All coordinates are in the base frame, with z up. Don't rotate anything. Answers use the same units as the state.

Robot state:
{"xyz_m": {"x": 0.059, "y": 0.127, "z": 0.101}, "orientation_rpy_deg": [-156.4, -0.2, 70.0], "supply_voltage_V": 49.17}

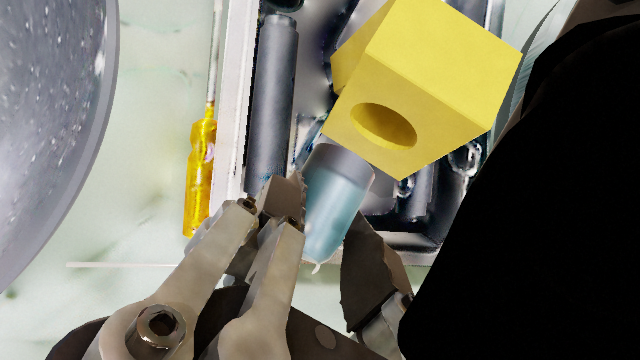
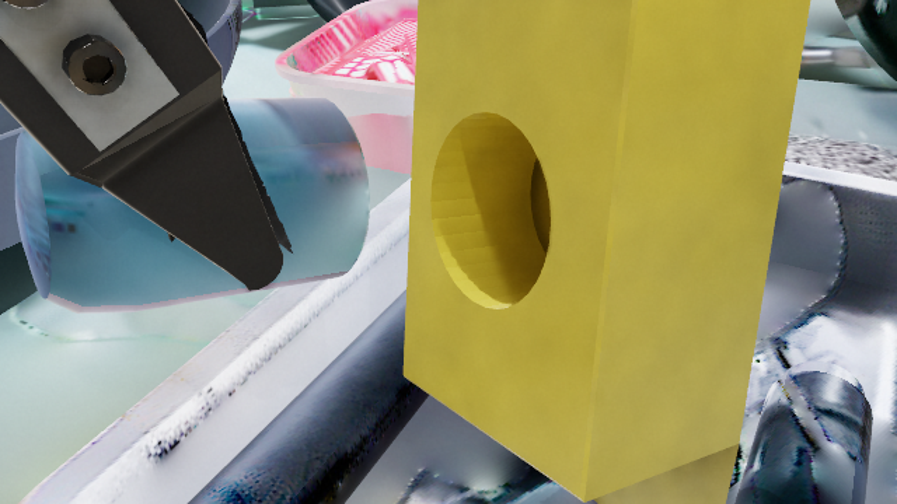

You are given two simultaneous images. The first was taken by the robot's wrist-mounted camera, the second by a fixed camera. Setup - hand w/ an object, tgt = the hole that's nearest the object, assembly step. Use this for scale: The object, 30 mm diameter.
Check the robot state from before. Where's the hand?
{"x": 0.059, "y": 0.127, "z": 0.101}
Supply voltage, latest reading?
49.17 V
